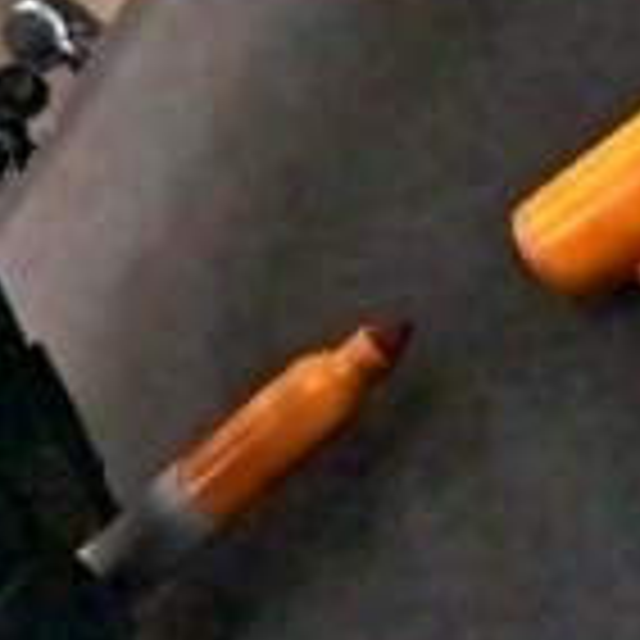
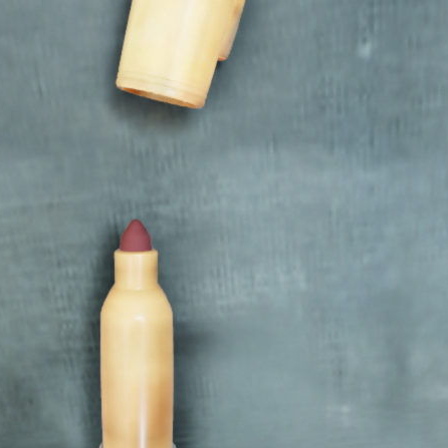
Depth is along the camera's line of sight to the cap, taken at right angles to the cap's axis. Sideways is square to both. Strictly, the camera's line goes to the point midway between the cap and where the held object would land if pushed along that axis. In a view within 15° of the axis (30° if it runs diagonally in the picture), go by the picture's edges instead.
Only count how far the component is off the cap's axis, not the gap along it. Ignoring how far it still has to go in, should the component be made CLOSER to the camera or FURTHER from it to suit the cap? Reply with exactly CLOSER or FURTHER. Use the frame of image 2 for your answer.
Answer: FURTHER

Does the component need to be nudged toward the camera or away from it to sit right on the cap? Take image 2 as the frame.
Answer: Away from it

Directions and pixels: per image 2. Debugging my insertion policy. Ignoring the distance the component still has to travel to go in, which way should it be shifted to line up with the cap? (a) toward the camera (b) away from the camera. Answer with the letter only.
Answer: b

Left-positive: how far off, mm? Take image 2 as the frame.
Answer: -0.9 mm

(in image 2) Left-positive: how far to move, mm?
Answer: 0.9 mm

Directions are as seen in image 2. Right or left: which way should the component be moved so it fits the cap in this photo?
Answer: left

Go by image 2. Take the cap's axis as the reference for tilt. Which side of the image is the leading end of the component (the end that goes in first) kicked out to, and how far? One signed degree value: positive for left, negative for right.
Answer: 14°

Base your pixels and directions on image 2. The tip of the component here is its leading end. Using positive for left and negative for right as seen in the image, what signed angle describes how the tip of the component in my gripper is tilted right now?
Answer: 14°

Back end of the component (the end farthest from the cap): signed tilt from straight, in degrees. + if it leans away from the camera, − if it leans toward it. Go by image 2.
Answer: -5°

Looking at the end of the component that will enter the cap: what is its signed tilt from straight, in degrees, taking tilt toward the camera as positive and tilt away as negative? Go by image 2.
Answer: -5°
